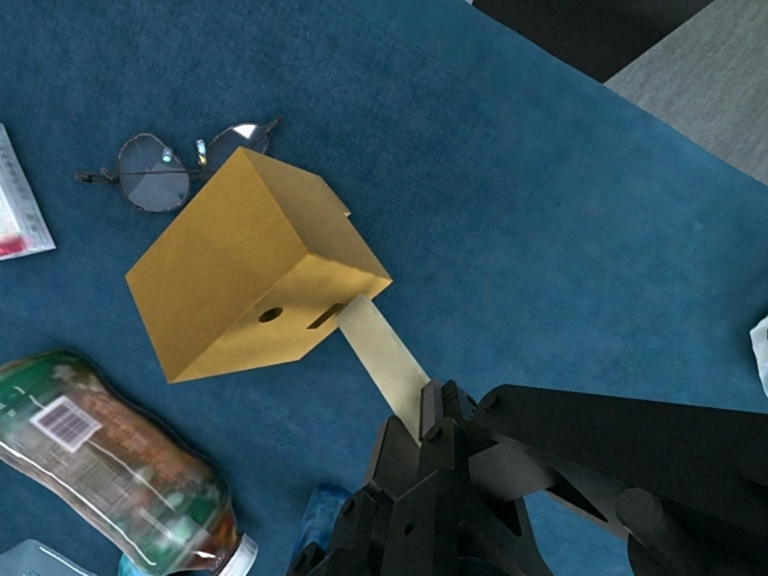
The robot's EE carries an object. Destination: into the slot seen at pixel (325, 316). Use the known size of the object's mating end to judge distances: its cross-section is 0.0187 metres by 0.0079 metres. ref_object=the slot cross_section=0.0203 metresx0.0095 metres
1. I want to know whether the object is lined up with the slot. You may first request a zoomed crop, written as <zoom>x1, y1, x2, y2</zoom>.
<zoom>280, 250, 460, 430</zoom>
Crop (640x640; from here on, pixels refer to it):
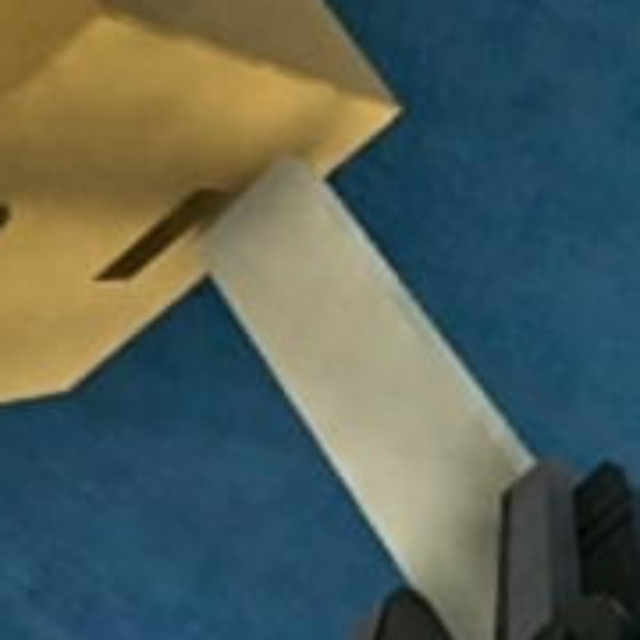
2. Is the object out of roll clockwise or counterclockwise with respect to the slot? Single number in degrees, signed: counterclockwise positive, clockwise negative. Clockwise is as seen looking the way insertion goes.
0
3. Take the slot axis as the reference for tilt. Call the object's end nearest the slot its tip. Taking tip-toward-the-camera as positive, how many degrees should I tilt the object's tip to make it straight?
10 degrees
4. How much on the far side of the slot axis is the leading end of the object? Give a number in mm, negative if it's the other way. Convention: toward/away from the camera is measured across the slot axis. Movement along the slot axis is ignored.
5.1
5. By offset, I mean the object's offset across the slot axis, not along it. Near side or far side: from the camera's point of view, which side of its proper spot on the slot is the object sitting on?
Far side
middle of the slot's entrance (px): (163, 235)
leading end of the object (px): (252, 204)
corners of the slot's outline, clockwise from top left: (90, 281), (199, 187), (234, 191), (130, 279)
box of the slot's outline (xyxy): [90, 187, 234, 281]
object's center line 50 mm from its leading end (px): (463, 507)
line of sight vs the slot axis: 71°
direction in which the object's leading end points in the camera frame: [-0.55, -0.70, 0.45]
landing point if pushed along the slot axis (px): (247, 196)
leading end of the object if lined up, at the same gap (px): (168, 244)
